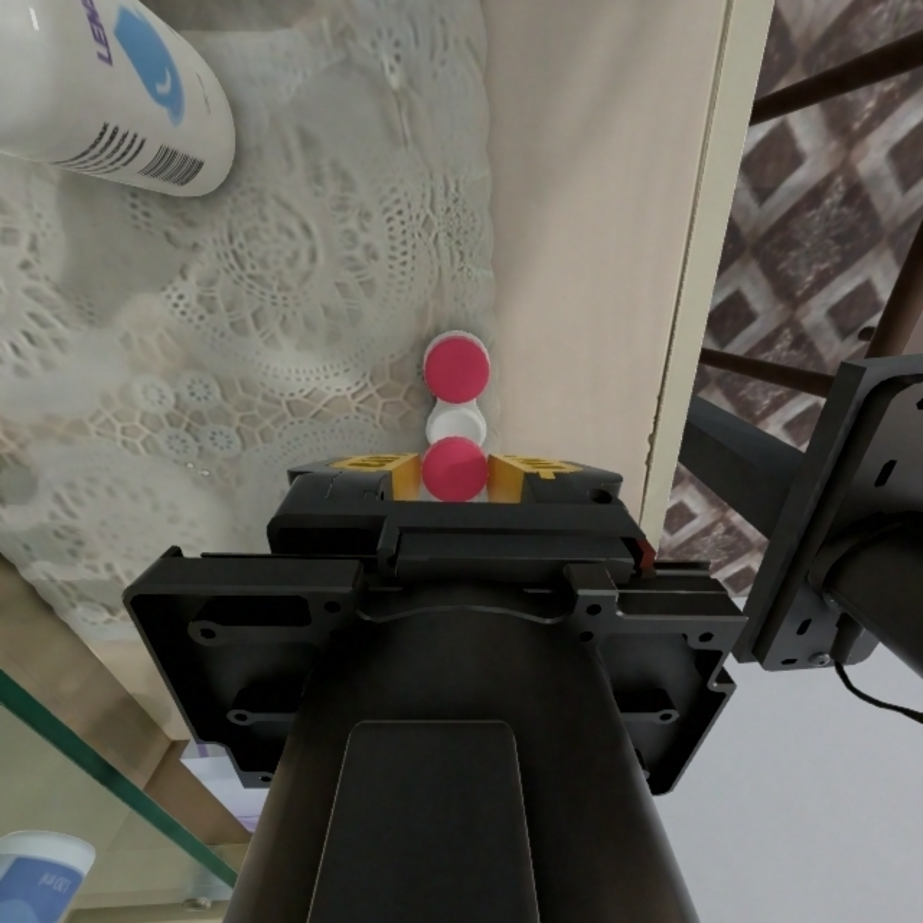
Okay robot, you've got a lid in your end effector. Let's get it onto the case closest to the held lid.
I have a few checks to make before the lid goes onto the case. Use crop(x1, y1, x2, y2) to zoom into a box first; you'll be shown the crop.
crop(370, 390, 520, 540)
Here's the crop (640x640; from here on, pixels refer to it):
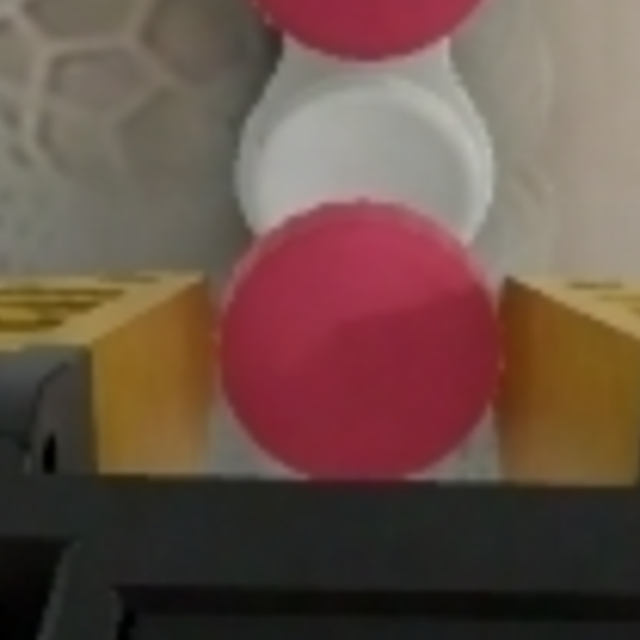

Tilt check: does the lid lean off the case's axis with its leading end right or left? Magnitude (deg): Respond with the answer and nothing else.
1 deg left

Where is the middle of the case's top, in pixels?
(365, 198)

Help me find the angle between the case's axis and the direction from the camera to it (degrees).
24

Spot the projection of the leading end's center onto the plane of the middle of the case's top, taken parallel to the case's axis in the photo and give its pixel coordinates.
(358, 237)

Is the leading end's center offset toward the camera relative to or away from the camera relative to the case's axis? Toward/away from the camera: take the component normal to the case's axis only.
away

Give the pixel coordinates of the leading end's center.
(358, 332)

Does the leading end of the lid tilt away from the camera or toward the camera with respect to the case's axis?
away

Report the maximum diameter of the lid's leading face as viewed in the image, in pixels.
280

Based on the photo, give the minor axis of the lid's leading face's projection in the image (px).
259
